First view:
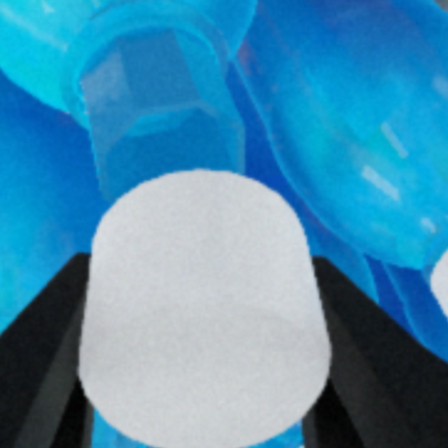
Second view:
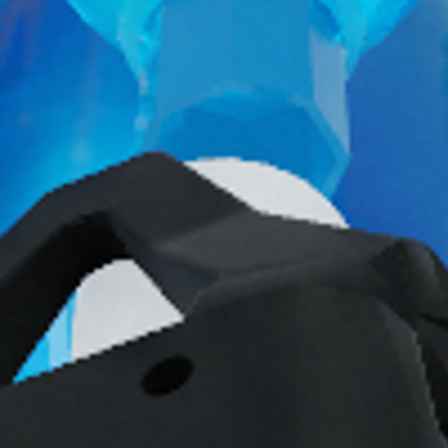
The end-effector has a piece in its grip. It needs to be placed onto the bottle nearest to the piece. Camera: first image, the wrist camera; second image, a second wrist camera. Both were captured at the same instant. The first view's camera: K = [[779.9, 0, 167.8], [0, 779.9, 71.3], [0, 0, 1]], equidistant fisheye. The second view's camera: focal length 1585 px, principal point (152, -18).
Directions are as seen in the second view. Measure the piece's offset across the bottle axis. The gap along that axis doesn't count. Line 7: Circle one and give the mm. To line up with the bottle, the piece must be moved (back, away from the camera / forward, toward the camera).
Forward, toward the camera, 1.0 mm
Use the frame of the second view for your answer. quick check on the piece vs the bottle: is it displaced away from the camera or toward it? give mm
away from the camera, 1.0 mm
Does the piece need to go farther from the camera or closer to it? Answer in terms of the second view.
Closer to the camera, by 1.0 mm.
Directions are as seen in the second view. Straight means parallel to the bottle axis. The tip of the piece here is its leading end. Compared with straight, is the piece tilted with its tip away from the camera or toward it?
It's tilted with its tip away from the camera.
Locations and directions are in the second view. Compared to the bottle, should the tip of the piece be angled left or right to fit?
Right.
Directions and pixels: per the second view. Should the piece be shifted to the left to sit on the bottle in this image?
No
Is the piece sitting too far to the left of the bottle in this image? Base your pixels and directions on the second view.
Yes
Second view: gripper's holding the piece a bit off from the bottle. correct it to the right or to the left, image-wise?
to the right
